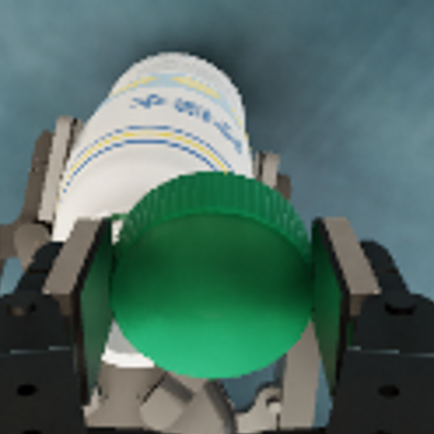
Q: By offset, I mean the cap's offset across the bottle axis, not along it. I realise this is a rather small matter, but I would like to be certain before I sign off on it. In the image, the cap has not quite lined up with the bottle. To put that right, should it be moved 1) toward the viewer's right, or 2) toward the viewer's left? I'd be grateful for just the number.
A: 2

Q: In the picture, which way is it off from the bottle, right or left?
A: right

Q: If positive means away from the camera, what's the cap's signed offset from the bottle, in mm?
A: -21.2 mm

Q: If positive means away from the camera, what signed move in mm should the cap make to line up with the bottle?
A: +21.2 mm

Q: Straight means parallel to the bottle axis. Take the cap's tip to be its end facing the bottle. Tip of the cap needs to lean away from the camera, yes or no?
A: Yes

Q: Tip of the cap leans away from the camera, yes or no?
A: No
